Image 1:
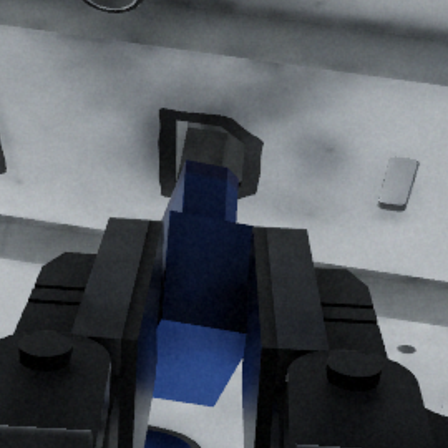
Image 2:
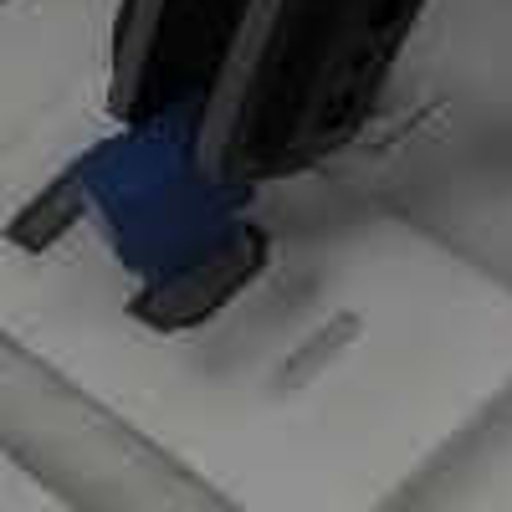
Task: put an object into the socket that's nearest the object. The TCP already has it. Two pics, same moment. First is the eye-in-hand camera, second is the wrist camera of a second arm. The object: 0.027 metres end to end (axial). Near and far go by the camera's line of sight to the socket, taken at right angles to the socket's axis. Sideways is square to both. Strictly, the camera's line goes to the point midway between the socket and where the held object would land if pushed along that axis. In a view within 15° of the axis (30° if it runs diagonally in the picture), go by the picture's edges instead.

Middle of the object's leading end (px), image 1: (199, 198)
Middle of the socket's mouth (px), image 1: (208, 161)
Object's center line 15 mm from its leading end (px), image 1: (193, 288)
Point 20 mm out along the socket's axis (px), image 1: (186, 282)
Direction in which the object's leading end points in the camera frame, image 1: [0.06, -0.79, 0.62]
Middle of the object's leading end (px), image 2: (190, 250)
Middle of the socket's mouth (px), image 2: (203, 276)
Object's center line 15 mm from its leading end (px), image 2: (169, 194)
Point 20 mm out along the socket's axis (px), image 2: (161, 203)
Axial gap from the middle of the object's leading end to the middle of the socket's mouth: 0.7 cm
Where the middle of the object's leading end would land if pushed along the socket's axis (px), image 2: (204, 273)
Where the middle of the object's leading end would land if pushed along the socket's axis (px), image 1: (206, 159)
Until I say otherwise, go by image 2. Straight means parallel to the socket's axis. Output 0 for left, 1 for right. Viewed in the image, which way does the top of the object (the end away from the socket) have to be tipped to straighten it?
0
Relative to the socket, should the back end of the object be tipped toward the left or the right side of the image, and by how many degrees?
Toward the left side, 5 degrees
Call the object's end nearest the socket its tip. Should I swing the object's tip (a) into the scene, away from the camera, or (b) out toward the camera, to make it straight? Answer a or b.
b
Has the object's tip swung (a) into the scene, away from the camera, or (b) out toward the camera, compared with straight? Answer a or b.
a
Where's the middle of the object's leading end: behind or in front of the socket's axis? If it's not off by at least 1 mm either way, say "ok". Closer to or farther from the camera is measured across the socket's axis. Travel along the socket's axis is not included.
ok
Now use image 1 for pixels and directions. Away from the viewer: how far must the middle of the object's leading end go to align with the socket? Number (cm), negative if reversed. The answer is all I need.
0.0
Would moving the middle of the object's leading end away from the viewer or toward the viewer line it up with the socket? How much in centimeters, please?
0.0 cm
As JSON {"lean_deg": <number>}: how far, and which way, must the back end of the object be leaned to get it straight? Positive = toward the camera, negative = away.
{"lean_deg": -4}
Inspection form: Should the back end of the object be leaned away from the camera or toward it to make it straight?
The back end should be leaned 4° away from the camera.
